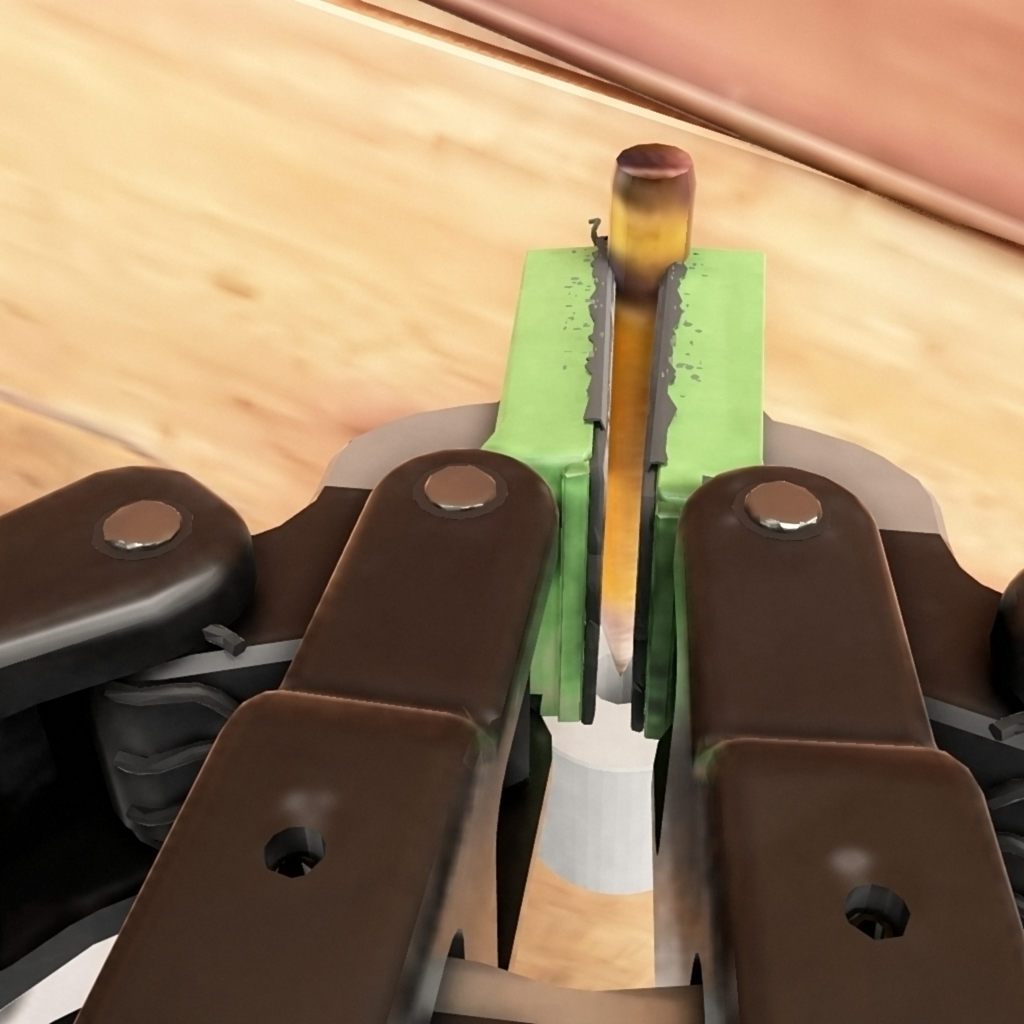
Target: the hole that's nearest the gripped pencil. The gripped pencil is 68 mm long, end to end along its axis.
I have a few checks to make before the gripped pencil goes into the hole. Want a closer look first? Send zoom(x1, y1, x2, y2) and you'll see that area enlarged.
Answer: zoom(380, 440, 770, 830)
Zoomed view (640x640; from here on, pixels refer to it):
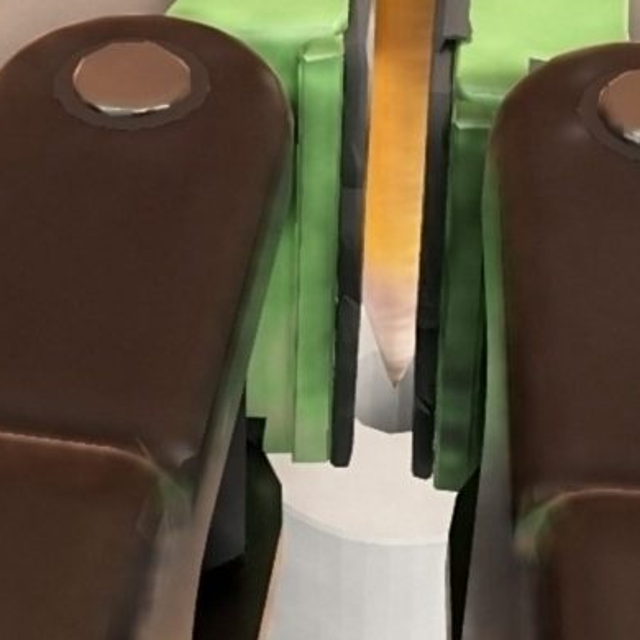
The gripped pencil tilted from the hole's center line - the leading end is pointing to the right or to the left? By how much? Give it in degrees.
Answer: left, 1°
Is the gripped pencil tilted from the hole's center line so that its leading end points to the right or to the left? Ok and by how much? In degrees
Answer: left, 1°
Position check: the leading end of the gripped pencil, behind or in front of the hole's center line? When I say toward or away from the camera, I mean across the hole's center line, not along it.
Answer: in front
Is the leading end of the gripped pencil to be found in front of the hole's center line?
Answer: yes
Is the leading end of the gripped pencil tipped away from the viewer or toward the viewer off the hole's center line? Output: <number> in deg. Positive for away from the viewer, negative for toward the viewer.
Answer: -1
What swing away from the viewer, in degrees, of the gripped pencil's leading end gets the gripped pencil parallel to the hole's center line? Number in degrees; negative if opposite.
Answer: 1
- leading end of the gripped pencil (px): (394, 388)
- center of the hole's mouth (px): (395, 390)
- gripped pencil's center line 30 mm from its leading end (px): (413, 89)
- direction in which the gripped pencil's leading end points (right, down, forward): [0.02, 0.73, 0.69]
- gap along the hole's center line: 9.6 mm
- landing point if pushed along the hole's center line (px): (391, 466)
